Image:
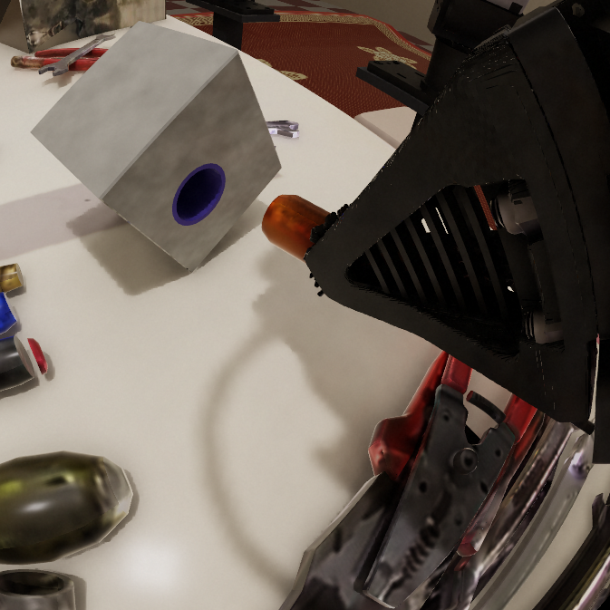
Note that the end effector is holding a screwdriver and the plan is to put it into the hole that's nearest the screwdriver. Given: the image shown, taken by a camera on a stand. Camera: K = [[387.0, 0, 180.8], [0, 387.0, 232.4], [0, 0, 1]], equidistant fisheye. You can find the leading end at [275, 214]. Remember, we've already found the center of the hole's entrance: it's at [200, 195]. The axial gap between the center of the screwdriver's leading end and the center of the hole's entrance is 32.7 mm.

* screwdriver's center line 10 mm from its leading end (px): [300, 228]
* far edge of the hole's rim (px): [214, 204]
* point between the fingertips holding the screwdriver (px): [331, 258]
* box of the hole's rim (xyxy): [176, 168, 221, 221]
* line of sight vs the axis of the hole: 56°
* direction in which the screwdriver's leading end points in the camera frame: [-0.68, -0.46, 0.57]
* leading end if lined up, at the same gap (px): [264, 242]
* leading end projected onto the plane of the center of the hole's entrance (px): [206, 168]

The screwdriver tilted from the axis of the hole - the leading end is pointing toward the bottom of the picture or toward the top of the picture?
down

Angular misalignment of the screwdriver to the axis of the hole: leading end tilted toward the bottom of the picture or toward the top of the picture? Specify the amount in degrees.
down, 5°

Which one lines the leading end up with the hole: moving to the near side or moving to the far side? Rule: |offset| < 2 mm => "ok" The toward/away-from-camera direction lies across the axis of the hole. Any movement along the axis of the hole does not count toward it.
far side
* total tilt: 5°
